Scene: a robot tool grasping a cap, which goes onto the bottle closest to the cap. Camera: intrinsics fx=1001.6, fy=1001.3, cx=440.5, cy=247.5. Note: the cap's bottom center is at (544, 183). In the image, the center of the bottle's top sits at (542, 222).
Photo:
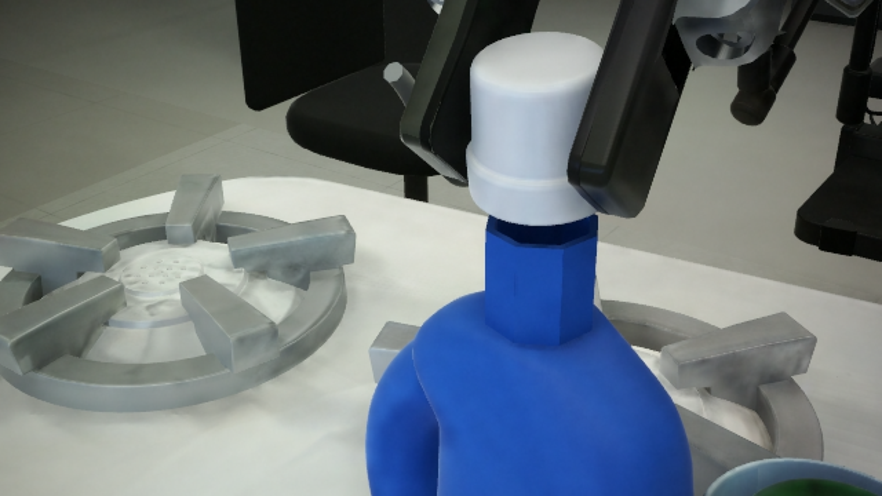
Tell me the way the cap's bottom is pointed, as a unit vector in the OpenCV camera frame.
[0.10, 0.81, 0.58]
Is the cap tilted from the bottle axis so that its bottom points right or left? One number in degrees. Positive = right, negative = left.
4
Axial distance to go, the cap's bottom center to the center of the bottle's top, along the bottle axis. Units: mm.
7.3 mm
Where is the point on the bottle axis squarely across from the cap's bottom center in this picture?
(543, 183)
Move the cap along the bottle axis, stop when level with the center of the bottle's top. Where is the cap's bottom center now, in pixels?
(543, 222)
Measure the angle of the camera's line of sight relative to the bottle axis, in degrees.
64°
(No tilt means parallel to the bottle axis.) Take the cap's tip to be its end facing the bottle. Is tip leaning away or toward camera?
away
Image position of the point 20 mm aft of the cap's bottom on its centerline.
(539, 75)
